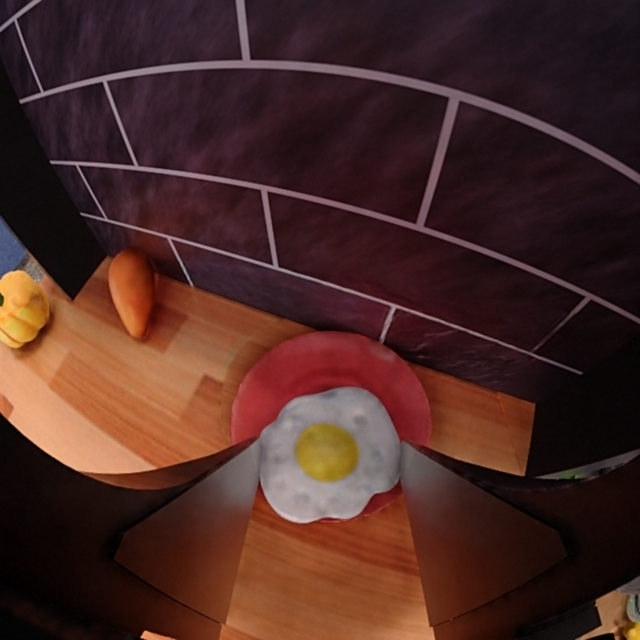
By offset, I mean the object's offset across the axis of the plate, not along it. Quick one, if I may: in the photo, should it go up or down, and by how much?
Up, 18 mm

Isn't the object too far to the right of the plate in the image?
No
